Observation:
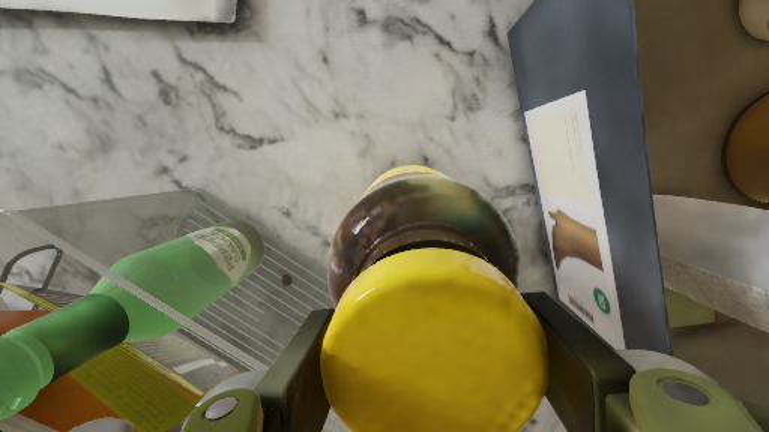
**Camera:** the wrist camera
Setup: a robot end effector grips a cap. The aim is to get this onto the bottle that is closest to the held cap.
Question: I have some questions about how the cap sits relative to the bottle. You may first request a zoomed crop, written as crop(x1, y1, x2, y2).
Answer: crop(300, 152, 580, 432)
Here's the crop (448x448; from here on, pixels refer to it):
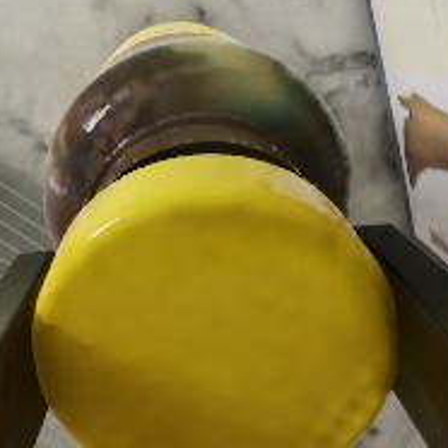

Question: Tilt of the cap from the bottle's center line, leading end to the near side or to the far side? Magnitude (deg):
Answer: Near side, 4°

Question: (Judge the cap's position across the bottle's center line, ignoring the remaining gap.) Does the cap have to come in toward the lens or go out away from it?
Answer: in

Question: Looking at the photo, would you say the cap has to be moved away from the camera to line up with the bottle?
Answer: No

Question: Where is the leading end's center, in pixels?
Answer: (205, 299)

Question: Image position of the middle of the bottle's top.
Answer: (204, 264)

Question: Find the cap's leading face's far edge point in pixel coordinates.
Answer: (224, 422)

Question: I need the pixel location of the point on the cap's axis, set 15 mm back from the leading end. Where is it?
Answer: (214, 364)

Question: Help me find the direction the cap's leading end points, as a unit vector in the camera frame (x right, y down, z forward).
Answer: [0.05, -0.26, 0.96]

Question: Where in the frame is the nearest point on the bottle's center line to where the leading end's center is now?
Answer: (207, 283)

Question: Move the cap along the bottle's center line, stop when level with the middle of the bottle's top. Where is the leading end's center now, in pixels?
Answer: (202, 279)
